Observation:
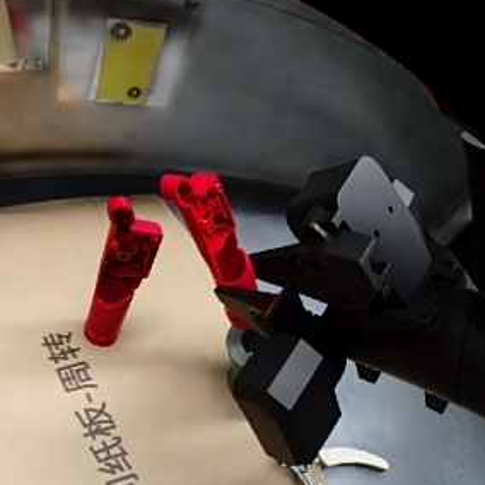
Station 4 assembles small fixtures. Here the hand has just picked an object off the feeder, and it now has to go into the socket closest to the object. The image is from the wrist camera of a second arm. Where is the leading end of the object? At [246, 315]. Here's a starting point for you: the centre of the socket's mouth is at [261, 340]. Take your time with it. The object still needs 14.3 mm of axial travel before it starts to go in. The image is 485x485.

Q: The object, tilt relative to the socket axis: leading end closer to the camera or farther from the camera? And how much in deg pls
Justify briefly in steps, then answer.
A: Leading end at [246, 315]
50 mm back along its center line: [229, 264]
If it were straight, that would be at [235, 266]
The difference has a component of 2.4 px farther from the camera
At about 1.17 px/mm, that's 2.4 / 1.17 = 2.1 mm
Its back end leans asin(2.1 / 50) = 2° that way, so its leading end points closer to the camera
Answer: 2° closer
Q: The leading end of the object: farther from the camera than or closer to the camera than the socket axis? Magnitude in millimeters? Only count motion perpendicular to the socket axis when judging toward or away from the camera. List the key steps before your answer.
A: Leading end at [246, 315], socket at [261, 340]
Gap along the axis ≈ 14.3 mm
Pushed straight in, it lands at [249, 328]
Its miss has a component of 13.4 px farther from the camera
Scale that way ≈ 1.15 px/mm
Offset = 13.4 / 1.15 = 11.7 mm
Answer: 11.7 mm farther
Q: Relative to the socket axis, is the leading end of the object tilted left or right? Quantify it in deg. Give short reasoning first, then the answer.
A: Leading end at [246, 315]
50 mm back along its center line: [229, 264]
If it were straight, that would be at [235, 266]
The difference has a component of 5.0 px left
At about 1.64 px/mm, that's 5.0 / 1.64 = 3.0 mm
Its back end leans asin(3.0 / 50) = 3° that way, so its leading end points right
Answer: 3° right
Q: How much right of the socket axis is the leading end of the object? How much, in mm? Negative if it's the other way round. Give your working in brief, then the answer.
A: Leading end at [246, 315], socket at [261, 340]
Gap along the axis ≈ 14.3 mm
Pushed straight in, it lands at [249, 328]
Its miss has a component of 10.4 px left
Scale that way ≈ 1.41 px/mm
Offset = 10.4 / 1.41 = 7.4 mm
Answer: -7.4
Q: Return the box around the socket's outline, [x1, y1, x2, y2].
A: [241, 324, 282, 358]
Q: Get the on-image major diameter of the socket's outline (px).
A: 42
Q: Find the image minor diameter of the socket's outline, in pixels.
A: 34
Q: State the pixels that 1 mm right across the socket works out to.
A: 1.4
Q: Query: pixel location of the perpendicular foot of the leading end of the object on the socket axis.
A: [259, 328]
